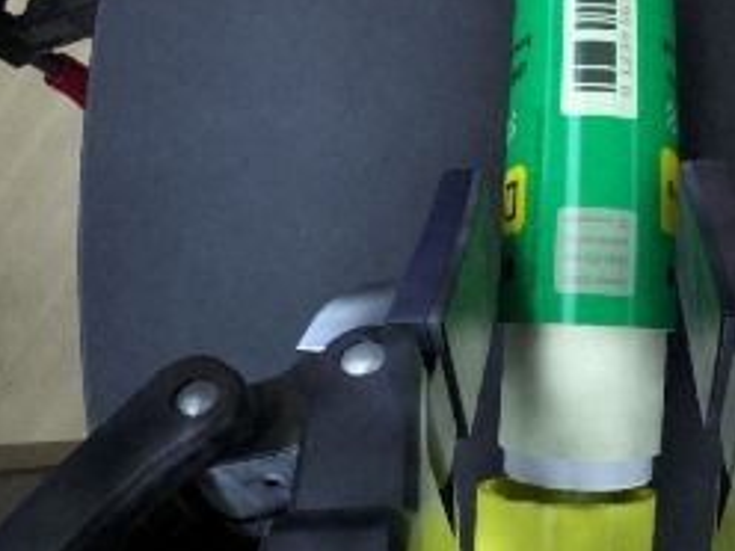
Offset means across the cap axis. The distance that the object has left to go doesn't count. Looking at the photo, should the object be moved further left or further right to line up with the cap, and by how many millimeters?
Further left, 1.7 mm
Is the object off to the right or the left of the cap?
It's off to the right.
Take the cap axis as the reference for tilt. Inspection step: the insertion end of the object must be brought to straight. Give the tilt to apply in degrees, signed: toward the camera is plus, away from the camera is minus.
2.6°
